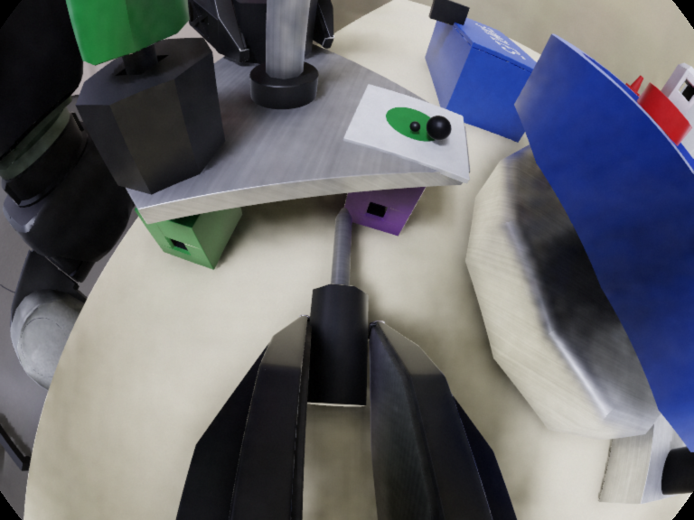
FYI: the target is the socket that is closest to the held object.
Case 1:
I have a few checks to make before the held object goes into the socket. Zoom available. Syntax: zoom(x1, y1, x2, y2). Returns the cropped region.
zoom(280, 120, 450, 290)
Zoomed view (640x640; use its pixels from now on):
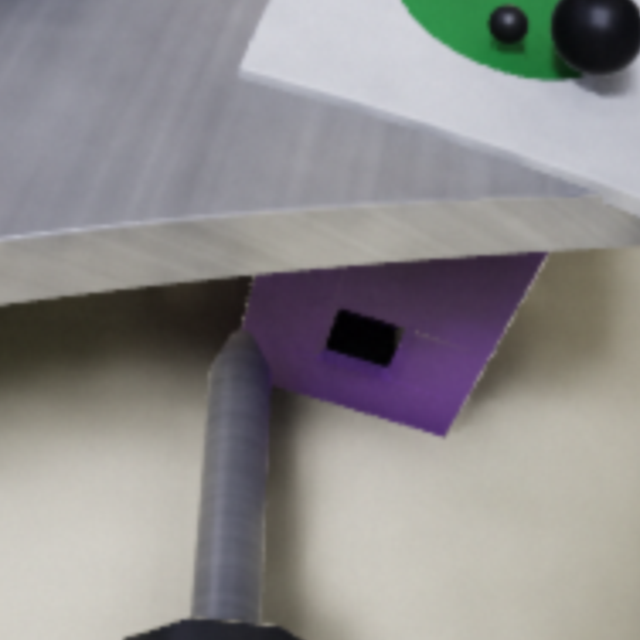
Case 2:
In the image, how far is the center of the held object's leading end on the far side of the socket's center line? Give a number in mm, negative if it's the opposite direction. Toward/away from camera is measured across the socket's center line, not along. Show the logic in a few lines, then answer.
Leading end at (242, 335), socket at (363, 343)
Gap along the axis ≈ 6.5 mm
Pushed straight in, it lands at (260, 280)
Its miss has a component of 31.7 px nearer to the camera
Scale that way ≈ 7.43 px/mm
Offset = 31.7 / 7.43 = 4.3 mm
So: -4.3
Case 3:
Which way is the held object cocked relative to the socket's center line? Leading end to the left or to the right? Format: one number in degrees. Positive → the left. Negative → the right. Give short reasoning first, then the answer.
Leading end at (242, 335)
20 mm back along its center line: (230, 545)
If it were straight, that would be at (175, 539)
The difference has a component of 54.3 px to the right
At about 13.72 px/mm, that's 54.3 / 13.72 = 4.0 mm
Its tail end leans asin(4.0 / 20) = 12° that way, so its leading end points to the left
So: 12
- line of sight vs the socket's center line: 50°
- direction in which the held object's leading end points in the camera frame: [0.04, -0.86, 0.51]
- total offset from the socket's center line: 11.0 mm
